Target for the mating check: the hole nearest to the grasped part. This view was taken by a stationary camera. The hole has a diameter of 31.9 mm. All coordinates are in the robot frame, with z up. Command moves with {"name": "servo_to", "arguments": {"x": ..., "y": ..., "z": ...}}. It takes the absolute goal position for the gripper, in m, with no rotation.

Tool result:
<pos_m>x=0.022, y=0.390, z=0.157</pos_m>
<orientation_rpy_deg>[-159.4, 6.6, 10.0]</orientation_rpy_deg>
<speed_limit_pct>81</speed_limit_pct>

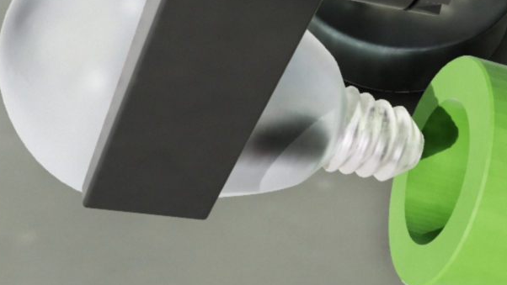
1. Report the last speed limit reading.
81%
